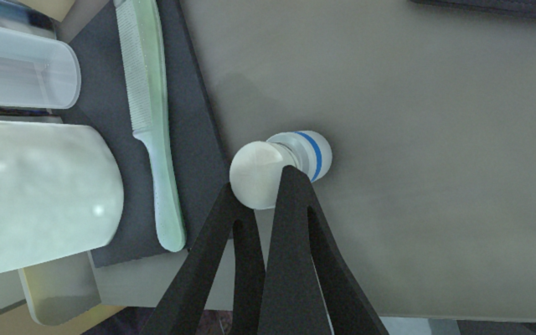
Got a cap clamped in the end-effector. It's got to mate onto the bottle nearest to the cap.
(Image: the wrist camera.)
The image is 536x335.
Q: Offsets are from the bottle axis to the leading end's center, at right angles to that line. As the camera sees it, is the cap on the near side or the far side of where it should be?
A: the near side

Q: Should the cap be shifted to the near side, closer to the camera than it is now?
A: No

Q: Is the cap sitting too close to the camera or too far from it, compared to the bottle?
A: Too close

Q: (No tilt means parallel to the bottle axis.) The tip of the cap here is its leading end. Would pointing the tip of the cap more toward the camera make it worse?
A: No

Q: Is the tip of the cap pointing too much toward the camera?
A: No

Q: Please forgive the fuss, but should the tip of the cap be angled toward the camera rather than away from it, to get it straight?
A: Yes

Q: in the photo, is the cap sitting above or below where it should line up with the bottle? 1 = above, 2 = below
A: 2

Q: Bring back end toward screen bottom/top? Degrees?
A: Toward screen bottom, 9°
